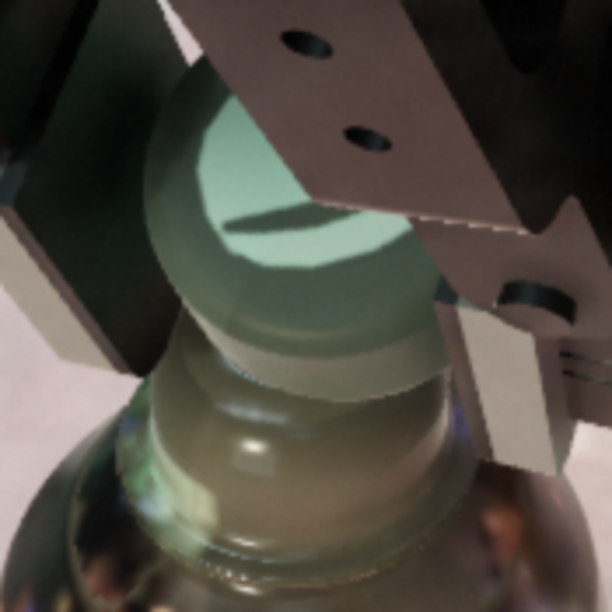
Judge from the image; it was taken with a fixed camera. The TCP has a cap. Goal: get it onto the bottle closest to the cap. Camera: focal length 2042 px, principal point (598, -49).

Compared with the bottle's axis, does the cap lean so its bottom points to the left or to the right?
Right
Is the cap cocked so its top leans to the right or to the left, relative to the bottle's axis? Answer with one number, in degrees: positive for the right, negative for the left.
-10
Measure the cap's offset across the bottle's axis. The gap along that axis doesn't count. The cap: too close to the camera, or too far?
Too close
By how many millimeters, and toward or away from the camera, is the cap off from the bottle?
2 mm toward the camera.
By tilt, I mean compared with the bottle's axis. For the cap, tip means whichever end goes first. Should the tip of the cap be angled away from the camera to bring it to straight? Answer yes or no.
no
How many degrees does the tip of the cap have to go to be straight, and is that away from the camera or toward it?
25°, toward the camera
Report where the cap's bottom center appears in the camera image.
(354, 230)
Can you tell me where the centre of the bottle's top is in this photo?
(299, 326)
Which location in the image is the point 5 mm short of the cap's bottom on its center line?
(343, 209)
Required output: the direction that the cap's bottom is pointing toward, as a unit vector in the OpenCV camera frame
[0.07, 0.47, 0.88]
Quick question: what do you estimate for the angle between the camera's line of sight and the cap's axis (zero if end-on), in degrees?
23
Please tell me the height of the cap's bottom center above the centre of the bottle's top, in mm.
13
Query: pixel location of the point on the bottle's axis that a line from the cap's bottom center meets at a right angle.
(296, 215)
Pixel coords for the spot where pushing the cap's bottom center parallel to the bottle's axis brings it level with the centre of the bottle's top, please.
(355, 342)
